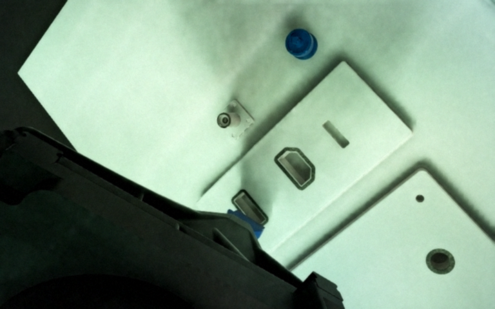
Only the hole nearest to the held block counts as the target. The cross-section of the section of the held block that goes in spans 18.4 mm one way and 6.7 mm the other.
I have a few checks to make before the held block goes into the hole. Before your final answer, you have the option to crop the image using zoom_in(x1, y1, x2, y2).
zoom_in(200, 160, 300, 260)
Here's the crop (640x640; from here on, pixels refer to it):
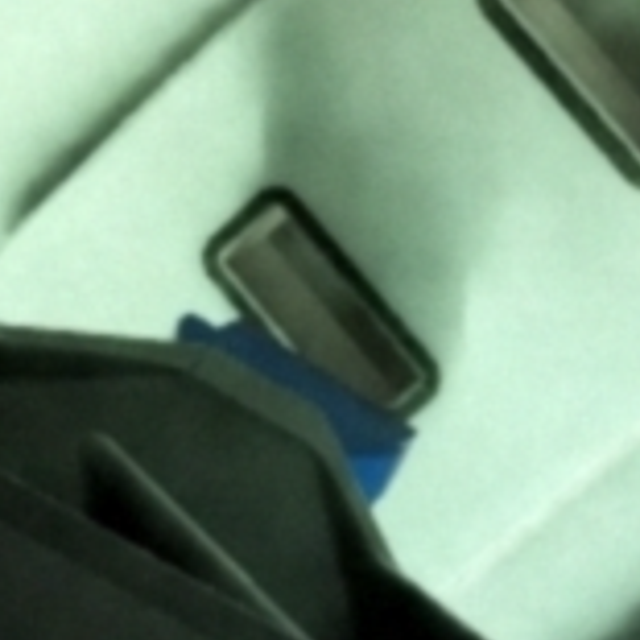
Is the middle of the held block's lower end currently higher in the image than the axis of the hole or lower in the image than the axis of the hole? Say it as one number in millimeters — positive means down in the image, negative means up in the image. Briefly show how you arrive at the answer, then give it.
Leading end at (311, 405), hole at (318, 317)
Gap along the axis ≈ 8.9 mm
Pushed straight in, it lands at (346, 380)
Its miss has a component of 60.3 px down in the image
Scale that way ≈ 11.15 px/mm
Offset = 60.3 / 11.15 = 5.4 mm
Final answer: 5.4
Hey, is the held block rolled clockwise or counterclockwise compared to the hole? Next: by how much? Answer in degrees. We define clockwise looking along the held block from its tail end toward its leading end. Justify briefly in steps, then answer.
Across its leading end, its midline runs from (223, 348) to (401, 464)
Matched to the hole, that would run from (243, 321) to (379, 491)
So it's rolled about 20° counterclockwise
Final answer: Counterclockwise, 20°
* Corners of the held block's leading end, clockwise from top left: (239, 315), (419, 430), (383, 497), (206, 381)
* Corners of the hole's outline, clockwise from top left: (222, 259), (276, 209), (417, 377), (360, 426)
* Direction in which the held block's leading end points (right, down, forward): [0.36, -0.04, 0.93]
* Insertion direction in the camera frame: [0.35, -0.09, 0.93]
